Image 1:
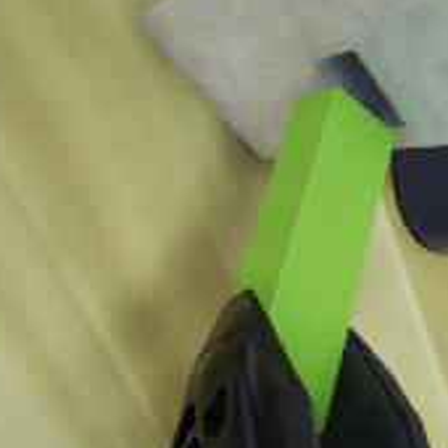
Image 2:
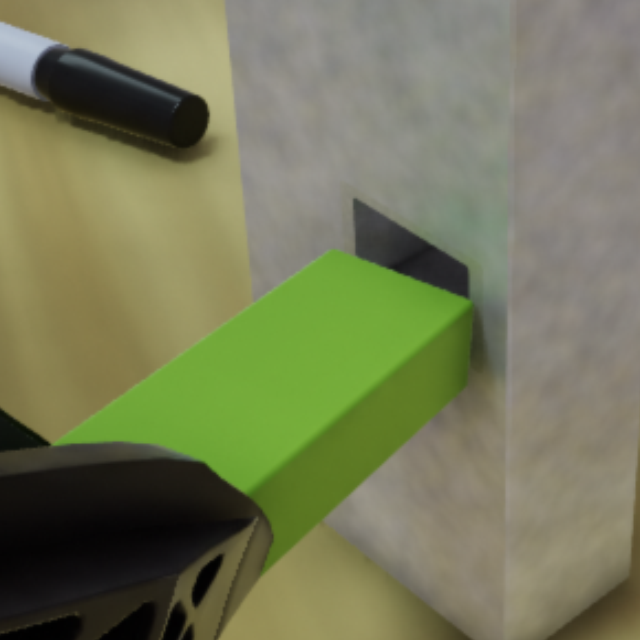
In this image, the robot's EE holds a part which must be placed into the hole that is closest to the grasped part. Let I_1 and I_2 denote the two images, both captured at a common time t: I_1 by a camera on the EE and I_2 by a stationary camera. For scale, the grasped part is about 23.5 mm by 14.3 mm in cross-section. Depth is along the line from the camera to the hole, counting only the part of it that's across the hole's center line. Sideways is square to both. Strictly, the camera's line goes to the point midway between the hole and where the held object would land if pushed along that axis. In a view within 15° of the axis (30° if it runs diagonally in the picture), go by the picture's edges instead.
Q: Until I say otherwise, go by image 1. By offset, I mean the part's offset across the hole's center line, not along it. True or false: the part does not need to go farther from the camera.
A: True

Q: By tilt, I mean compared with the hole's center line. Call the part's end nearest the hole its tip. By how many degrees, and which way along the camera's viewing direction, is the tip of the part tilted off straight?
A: 5° toward the camera

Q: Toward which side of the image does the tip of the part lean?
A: Left
